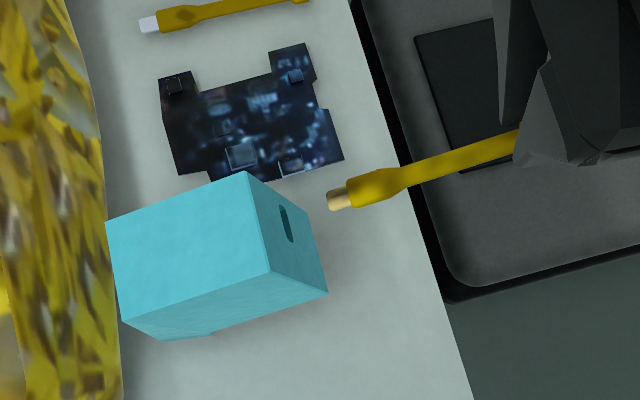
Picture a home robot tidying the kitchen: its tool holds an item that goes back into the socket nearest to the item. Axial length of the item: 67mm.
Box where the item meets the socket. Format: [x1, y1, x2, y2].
[230, 140, 440, 350]
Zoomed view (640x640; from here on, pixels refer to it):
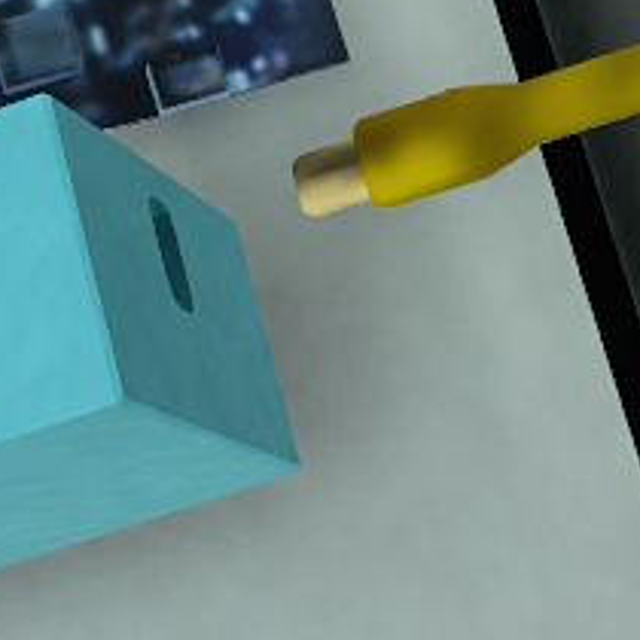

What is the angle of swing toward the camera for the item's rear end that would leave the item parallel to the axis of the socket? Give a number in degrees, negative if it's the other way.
0

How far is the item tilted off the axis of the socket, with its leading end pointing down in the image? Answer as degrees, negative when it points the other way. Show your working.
Leading end at (298, 189)
30 mm back along its center line: (588, 94)
If it were straight, that would be at (586, 88)
The difference has a component of 6.6 px down in the image
At about 10.37 px/mm, that's 6.6 / 10.37 = 0.6 mm
Its rear end leans asin(0.6 / 30) = 1° that way, so its leading end points up in the image
Answer: -1

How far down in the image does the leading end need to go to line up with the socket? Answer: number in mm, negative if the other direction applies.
1.9

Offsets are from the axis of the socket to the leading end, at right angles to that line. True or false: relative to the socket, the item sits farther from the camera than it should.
True
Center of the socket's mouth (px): (171, 253)
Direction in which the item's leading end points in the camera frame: [-0.93, 0.30, 0.22]
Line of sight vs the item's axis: 78 degrees
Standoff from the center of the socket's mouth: 12.3 mm
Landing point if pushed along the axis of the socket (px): (185, 228)
